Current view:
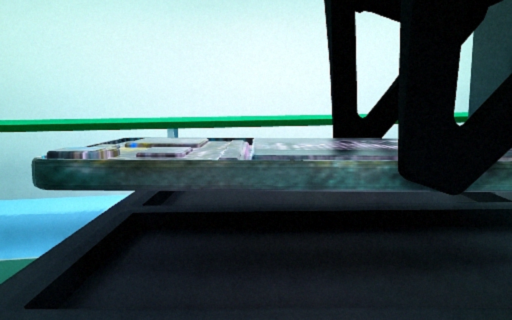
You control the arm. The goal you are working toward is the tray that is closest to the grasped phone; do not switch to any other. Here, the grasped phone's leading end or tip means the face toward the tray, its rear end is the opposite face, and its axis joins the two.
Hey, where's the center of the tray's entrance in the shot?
[354, 246]

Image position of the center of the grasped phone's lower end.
[339, 168]

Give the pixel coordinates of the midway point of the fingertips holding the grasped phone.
[376, 164]

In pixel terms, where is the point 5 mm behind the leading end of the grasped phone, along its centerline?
[340, 153]

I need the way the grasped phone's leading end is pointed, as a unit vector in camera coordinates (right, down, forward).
[0.00, 0.99, 0.13]

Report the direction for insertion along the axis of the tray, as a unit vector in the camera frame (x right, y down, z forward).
[0.01, 0.99, 0.15]

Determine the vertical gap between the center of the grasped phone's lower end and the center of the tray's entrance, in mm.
26.6

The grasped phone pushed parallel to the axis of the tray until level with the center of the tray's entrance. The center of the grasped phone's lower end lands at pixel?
[338, 246]

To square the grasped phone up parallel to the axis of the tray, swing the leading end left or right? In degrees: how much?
1 degree right

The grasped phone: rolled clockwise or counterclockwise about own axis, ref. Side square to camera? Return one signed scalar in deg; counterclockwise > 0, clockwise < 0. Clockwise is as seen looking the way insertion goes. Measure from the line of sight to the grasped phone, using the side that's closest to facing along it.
12

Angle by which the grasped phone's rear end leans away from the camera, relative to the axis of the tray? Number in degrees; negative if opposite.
1

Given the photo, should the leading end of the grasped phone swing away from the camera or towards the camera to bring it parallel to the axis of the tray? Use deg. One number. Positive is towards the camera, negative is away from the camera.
-1

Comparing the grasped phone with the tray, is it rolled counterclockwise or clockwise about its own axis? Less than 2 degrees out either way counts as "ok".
ok

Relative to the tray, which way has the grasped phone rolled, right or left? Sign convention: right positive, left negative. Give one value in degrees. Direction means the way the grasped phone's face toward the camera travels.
1

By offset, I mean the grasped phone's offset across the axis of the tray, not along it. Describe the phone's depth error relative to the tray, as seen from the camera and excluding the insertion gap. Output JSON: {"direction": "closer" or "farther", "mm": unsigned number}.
{"direction": "closer", "mm": 1.7}

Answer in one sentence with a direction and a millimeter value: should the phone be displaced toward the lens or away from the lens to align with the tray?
It should be displaced 1.7 mm away from the lens.
